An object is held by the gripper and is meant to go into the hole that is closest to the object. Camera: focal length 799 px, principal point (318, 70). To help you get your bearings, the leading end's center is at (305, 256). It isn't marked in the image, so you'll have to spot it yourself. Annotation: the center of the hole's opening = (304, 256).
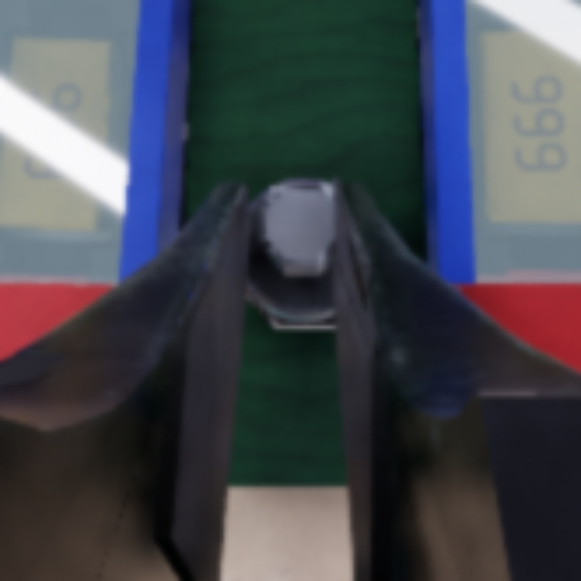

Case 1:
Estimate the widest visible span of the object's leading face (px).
129

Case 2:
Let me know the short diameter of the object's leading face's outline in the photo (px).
127

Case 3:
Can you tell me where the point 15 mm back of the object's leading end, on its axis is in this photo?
(303, 240)

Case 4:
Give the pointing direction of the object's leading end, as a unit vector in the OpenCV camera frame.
[0.01, 0.41, 0.91]

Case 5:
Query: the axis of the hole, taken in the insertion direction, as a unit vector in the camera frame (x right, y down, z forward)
[0.01, 0.22, 0.97]

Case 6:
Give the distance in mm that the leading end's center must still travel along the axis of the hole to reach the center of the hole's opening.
Unclear when looking along the axis: about 0 to 15 mm. A look from the side would help.

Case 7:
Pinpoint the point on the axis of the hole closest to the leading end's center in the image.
(304, 256)

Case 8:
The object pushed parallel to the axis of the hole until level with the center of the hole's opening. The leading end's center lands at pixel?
(306, 256)

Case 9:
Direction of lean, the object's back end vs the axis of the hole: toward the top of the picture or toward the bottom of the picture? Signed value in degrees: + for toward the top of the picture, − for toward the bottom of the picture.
11.6

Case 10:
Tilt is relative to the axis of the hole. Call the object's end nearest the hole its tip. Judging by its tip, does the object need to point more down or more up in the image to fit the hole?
up

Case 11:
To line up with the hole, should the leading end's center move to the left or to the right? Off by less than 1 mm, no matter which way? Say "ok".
ok

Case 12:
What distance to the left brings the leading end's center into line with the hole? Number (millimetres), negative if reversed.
0.3

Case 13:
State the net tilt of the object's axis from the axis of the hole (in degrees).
11.6
